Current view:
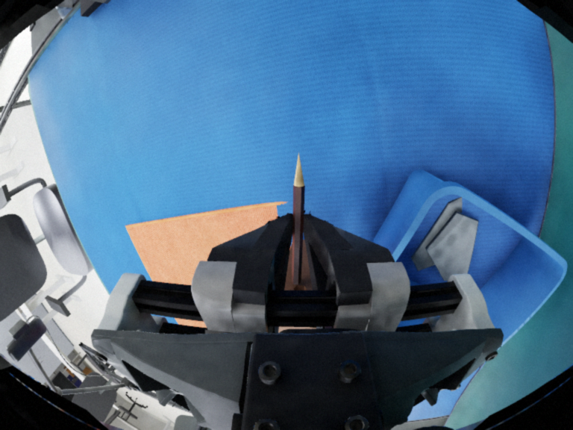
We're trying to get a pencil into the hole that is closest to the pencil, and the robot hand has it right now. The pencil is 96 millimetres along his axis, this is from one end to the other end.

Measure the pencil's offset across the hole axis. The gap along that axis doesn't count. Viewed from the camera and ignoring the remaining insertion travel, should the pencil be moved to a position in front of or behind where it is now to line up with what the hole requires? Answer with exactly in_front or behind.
in_front
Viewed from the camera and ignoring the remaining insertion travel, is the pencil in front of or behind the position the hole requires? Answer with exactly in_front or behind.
behind
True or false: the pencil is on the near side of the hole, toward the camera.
False
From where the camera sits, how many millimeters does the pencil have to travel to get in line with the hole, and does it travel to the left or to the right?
3.3 mm, to the right
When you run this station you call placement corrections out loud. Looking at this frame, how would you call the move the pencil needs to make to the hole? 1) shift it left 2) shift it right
2
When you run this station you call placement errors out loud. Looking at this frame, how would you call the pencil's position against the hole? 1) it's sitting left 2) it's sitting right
1
